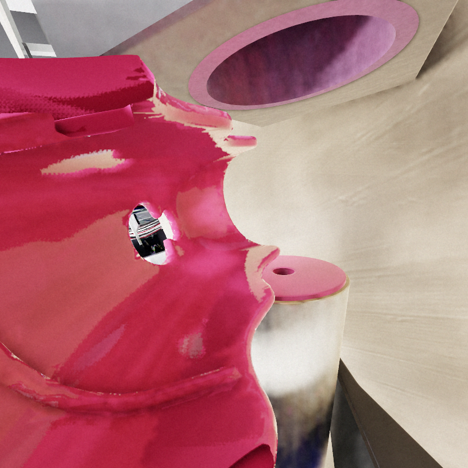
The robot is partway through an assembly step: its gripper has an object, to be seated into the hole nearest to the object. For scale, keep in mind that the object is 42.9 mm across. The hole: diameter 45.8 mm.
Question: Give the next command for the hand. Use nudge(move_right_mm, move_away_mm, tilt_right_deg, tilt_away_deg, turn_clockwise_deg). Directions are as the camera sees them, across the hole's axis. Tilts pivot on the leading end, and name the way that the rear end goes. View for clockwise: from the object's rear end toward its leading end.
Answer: nudge(12.3, 5.7, 11, 3, 0)

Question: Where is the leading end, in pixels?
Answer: (283, 270)

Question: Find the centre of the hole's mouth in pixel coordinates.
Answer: (295, 73)

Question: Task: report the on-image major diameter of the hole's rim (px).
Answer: 197 px

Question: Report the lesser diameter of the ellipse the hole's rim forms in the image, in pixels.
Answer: 70 px

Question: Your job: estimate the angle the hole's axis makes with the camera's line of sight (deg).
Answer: 75°

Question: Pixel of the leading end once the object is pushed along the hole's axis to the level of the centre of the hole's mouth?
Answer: (245, 78)

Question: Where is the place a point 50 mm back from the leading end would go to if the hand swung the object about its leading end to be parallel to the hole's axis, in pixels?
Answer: (305, 379)
